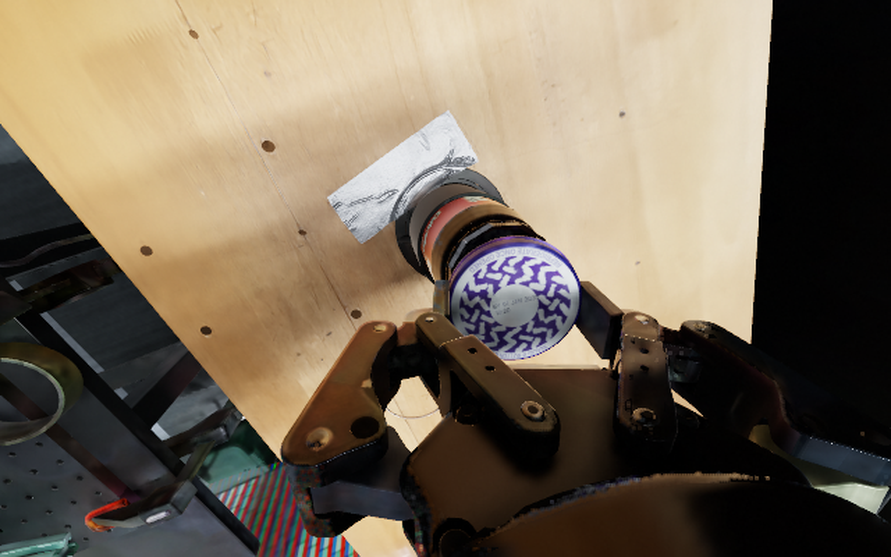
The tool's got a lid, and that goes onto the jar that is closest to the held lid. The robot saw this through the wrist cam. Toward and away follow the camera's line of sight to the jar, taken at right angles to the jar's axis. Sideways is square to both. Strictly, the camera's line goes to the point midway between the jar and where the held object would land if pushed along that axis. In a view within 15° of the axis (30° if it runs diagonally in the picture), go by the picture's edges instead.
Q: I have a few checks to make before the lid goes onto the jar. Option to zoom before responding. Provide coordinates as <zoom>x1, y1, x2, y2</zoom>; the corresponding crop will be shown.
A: <zoom>400, 160, 650, 410</zoom>
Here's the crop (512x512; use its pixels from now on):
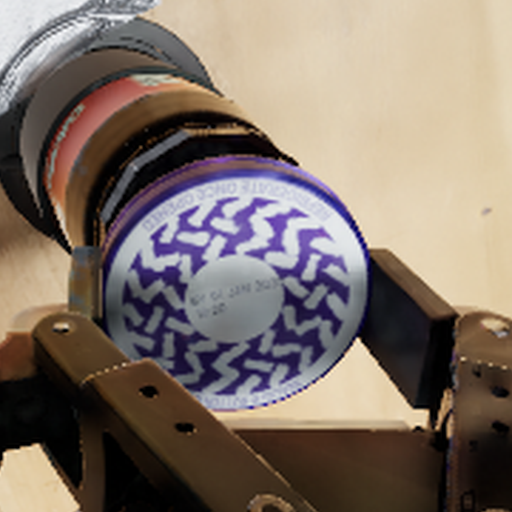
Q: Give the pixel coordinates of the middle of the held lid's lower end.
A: (227, 284)
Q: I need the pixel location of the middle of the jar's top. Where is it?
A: (213, 244)
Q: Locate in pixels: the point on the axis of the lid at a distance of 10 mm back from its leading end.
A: (235, 304)
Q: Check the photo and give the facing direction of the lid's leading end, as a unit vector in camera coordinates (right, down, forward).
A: [0.01, -0.42, 0.91]
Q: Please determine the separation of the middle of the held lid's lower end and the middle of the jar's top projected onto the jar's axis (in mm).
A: 12.9
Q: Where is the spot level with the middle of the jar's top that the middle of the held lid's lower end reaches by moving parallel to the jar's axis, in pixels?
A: (210, 264)
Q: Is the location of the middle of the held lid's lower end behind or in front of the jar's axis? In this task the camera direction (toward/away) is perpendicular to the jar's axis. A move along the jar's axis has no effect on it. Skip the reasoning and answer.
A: Behind
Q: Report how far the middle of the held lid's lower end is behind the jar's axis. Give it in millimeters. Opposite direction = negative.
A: 3.8
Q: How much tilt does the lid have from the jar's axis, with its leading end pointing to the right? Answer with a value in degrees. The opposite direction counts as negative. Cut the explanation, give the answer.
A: 11
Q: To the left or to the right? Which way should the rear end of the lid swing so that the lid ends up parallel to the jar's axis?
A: Right
